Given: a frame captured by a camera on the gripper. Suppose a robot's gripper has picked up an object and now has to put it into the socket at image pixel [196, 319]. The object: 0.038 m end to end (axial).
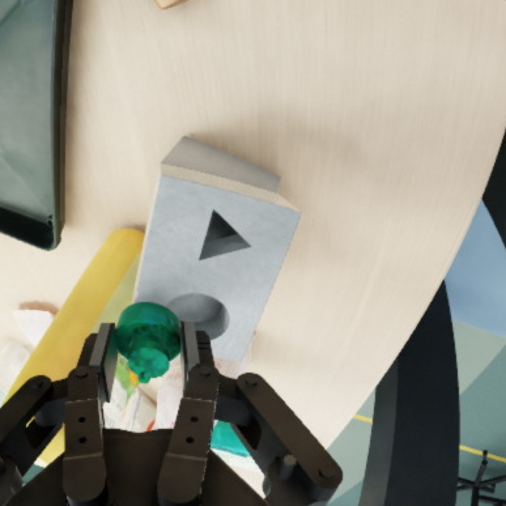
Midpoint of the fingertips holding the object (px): (147, 343)
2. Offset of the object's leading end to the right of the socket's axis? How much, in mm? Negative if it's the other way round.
-27.0
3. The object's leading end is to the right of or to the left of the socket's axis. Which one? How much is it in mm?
27.0 mm left
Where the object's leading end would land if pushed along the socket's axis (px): (149, 317)
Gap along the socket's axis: 8.8 mm
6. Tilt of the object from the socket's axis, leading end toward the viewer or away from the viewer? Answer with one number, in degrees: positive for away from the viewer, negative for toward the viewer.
+4
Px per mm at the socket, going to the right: 1.7
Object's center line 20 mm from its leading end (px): (149, 345)
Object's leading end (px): (149, 325)
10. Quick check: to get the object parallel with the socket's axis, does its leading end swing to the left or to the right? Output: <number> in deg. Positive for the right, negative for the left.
+1
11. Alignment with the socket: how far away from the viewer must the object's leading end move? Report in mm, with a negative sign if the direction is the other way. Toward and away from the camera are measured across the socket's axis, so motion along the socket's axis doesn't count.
+3.5
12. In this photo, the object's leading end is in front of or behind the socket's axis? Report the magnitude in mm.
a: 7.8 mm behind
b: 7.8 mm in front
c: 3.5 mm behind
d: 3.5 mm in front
d
